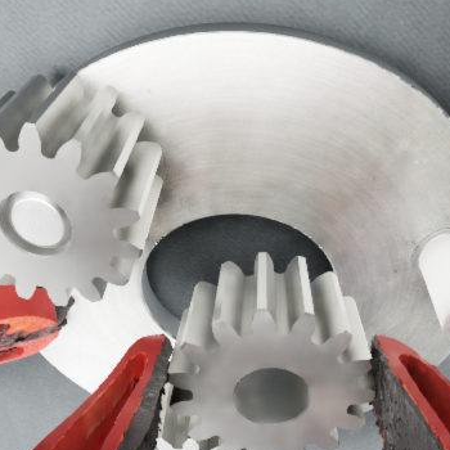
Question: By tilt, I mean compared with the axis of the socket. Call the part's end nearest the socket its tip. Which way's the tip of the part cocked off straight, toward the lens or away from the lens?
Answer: Away

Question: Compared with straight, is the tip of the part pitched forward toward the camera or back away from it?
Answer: The tip is pitched back away from the camera.

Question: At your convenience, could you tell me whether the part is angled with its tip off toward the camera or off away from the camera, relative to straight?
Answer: Away

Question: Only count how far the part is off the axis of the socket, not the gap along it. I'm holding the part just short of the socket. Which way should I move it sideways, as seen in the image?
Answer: Left.

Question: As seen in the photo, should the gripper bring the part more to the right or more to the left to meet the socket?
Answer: It should bring it more to the left.
